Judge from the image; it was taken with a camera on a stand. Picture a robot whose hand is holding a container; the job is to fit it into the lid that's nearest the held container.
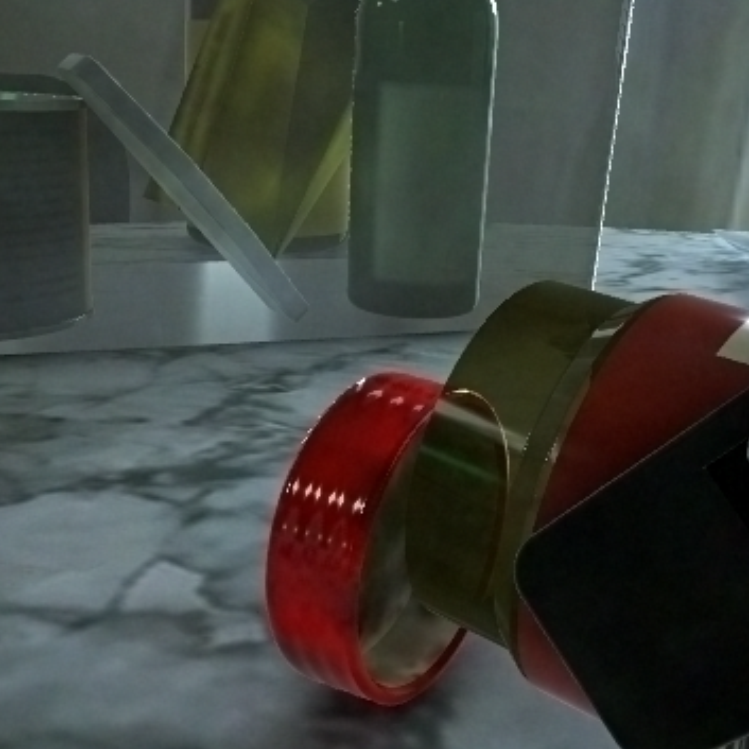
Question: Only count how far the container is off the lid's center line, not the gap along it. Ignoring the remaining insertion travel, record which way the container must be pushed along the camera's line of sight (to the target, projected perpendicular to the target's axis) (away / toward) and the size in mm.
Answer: Away, 19 mm

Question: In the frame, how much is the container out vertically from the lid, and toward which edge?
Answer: 14 mm, toward the top edge

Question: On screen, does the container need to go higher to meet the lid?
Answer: No

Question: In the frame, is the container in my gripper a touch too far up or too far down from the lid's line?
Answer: up

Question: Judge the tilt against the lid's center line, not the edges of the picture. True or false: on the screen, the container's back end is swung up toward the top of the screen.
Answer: False

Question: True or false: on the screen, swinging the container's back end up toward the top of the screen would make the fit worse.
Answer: False
